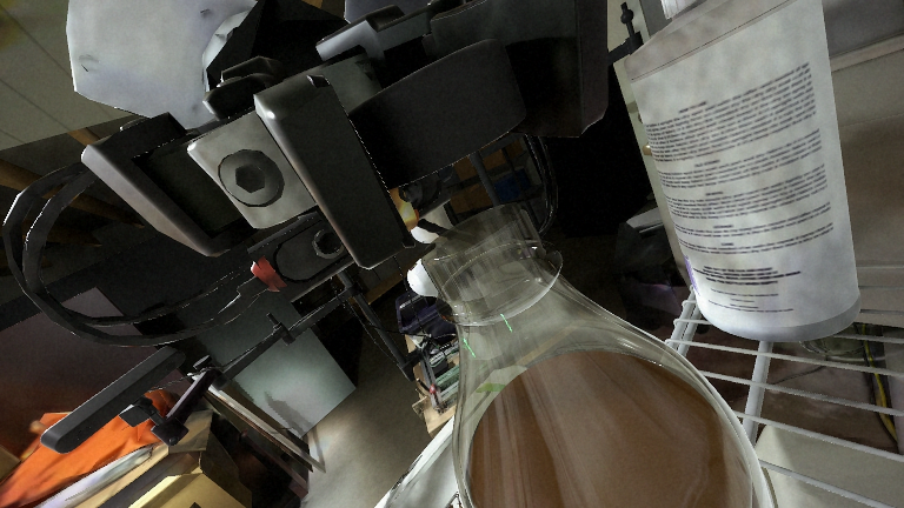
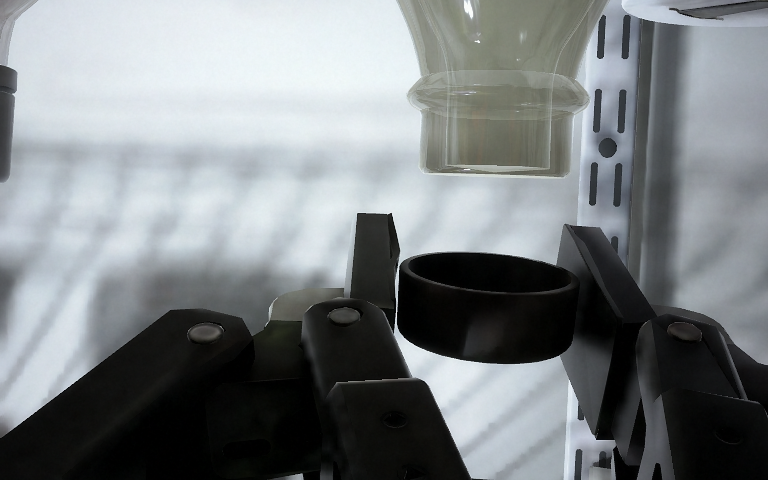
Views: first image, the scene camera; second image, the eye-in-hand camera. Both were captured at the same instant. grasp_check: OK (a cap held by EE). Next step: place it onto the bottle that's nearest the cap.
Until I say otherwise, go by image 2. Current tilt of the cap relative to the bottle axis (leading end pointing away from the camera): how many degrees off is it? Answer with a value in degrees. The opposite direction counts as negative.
-8
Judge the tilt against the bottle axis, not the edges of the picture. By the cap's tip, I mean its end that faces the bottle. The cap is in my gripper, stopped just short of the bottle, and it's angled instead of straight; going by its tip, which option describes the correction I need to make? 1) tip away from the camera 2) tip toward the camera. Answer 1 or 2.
1
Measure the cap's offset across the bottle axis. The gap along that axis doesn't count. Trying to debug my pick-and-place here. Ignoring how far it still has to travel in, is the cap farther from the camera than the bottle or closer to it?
Farther
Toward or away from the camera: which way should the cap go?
Toward the camera
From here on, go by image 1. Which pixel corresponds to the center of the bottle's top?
(469, 229)
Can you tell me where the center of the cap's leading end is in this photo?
(444, 151)
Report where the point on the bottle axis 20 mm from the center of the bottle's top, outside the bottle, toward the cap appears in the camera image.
(421, 138)
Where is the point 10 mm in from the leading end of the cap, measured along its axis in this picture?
(418, 94)
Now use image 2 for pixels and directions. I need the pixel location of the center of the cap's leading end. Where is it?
(489, 270)
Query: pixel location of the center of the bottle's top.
(493, 176)
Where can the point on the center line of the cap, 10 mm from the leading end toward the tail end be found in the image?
(483, 327)
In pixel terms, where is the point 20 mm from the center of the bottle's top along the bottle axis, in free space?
(488, 299)
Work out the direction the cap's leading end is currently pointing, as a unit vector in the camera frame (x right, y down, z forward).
[0.06, -0.98, -0.20]
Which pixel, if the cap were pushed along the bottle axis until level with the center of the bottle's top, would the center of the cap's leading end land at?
(493, 176)
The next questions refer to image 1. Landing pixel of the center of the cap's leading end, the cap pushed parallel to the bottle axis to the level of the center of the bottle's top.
(483, 227)
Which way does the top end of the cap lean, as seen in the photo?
Right
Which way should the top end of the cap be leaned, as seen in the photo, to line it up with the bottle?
Left
